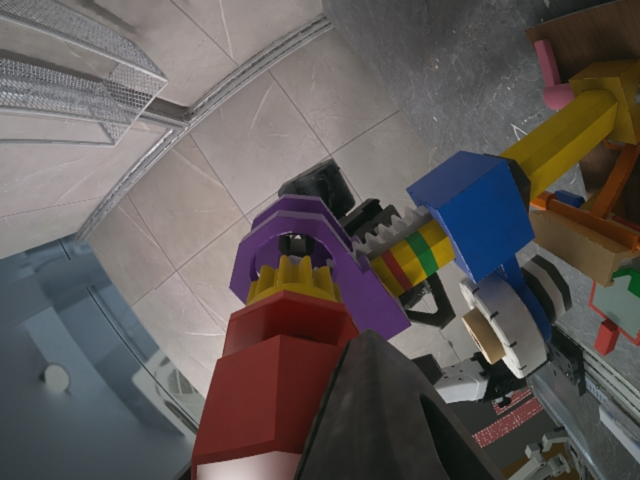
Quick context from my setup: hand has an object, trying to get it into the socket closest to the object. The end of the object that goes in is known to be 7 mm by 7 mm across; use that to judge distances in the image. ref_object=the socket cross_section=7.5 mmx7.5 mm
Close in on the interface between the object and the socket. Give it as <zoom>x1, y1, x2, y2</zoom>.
<zoom>250, 210, 350, 310</zoom>
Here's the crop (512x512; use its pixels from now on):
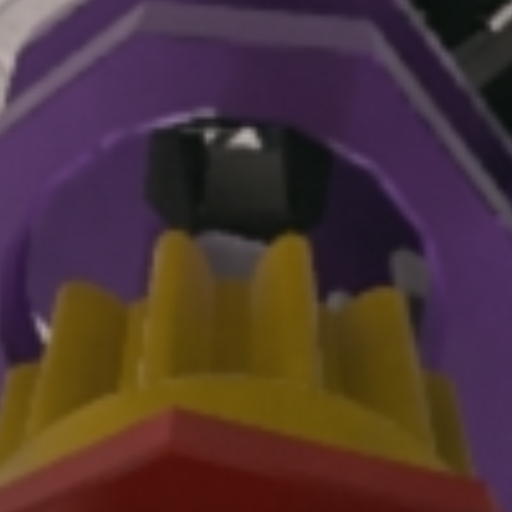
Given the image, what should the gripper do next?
Twist the object 23° counterclockwise, as seen from its back end. Then guide it straight in.
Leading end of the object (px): [233, 264]
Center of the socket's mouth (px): [238, 174]
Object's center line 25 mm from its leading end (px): [229, 451]
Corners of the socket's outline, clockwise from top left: [185, 135], [280, 126], [289, 213], [197, 222]
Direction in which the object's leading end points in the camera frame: [-0.06, -0.37, 0.93]
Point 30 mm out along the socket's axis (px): [220, 338]
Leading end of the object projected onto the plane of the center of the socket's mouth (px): [241, 179]
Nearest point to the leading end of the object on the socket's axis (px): [228, 259]
